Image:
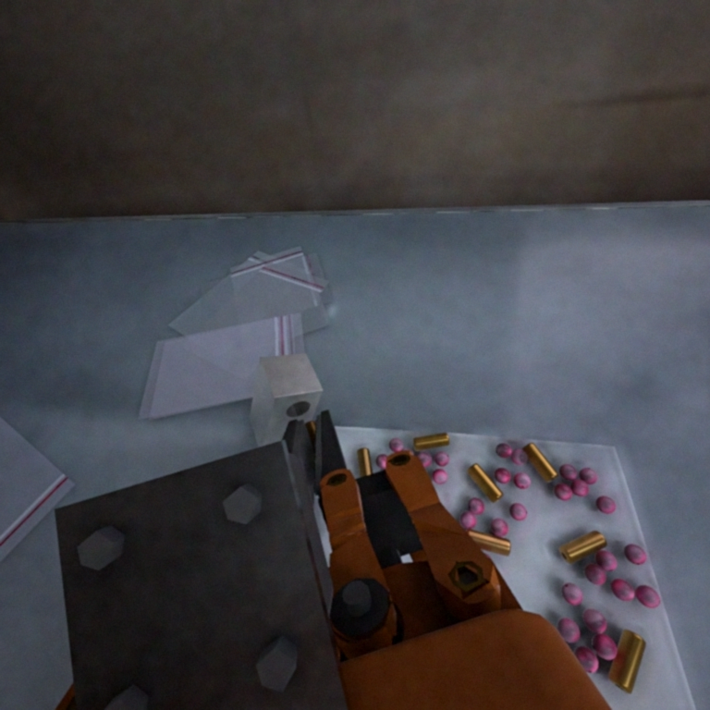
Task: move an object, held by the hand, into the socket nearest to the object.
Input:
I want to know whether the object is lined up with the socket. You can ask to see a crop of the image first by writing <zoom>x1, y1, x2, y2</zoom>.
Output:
<zoom>260, 360, 360, 460</zoom>
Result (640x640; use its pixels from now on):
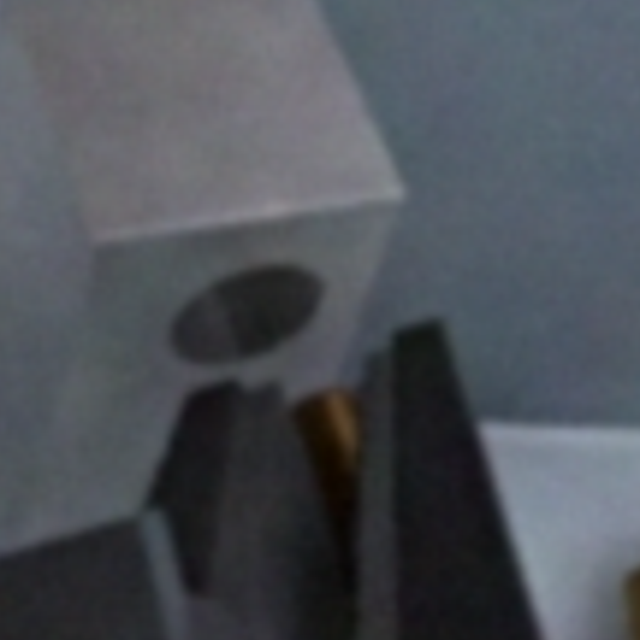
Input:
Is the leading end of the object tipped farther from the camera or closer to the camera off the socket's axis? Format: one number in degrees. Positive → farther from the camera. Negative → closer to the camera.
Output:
-0.7
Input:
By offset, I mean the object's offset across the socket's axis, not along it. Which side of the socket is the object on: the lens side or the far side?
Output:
the far side
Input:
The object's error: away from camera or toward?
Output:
Away from the camera.
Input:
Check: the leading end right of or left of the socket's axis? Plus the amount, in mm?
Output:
right, 2.3 mm
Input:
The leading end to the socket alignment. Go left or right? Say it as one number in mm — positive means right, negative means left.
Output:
-2.3
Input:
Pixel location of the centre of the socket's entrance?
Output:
(247, 315)
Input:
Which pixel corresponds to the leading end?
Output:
(315, 409)
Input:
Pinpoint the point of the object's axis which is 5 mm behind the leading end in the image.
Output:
(336, 459)
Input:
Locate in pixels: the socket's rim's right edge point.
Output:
(323, 283)
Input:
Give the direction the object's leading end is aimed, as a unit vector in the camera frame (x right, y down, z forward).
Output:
[-0.40, -0.71, 0.58]
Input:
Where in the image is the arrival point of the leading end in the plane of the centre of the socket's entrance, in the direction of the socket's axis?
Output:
(292, 351)
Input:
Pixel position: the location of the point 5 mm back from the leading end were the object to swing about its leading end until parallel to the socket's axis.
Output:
(336, 458)
